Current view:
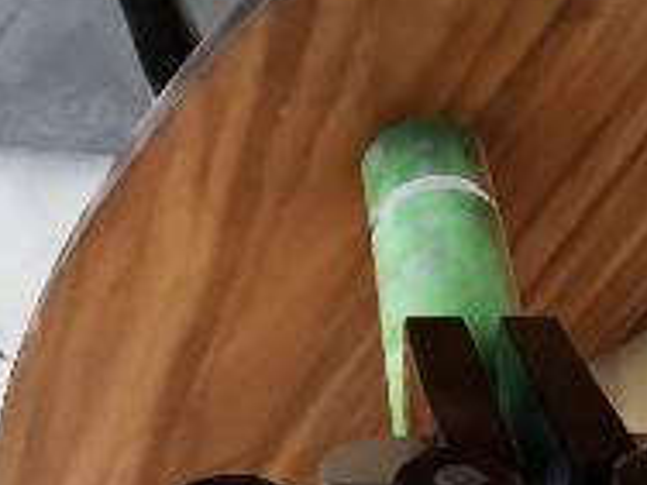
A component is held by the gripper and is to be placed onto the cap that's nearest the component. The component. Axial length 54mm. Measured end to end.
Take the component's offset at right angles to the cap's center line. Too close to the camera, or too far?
Too close.

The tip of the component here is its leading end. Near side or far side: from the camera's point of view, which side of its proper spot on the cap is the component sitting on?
Near side

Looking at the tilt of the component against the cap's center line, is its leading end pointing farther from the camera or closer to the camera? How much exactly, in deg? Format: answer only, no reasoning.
Farther, 4.0 deg

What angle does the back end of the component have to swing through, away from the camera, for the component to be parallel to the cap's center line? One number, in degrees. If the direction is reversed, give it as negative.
4.0
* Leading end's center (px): (433, 212)
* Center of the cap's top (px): (431, 202)
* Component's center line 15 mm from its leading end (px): (447, 291)
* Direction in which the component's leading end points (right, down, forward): [-0.04, -0.67, 0.74]
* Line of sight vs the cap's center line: 48.6 deg
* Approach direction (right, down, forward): [-0.06, -0.72, 0.69]
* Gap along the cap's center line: 0.003 m
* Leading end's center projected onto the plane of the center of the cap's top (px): (430, 195)
